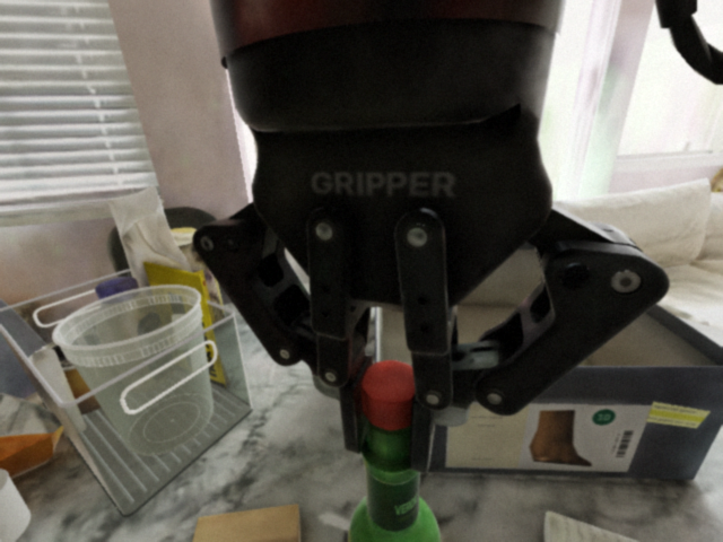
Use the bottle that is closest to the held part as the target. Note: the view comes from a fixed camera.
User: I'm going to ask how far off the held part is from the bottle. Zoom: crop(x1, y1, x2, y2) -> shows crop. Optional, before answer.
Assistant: crop(340, 350, 460, 470)
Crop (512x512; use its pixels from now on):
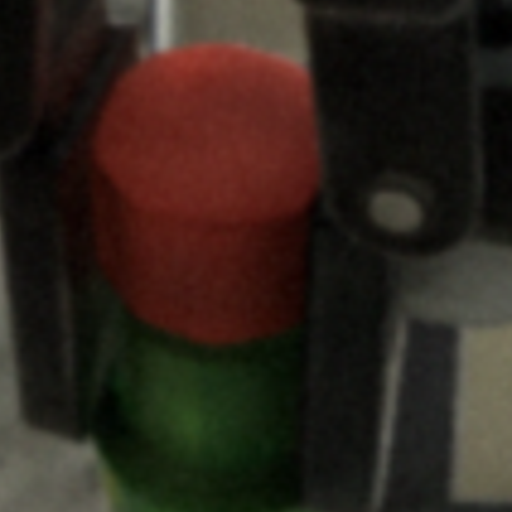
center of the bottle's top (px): (221,275)
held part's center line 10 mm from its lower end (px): (216,162)
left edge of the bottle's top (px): (115,271)
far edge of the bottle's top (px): (220,196)
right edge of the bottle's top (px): (328,278)
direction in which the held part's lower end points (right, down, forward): [0.06, 0.89, 0.45]
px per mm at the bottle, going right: 10.3
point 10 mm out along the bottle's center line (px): (220,195)
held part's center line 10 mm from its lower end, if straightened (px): (218,156)
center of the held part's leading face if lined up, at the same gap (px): (220,241)
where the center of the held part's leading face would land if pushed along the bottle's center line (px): (219,271)
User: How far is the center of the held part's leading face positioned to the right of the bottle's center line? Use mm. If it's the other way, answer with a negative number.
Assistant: -0.2
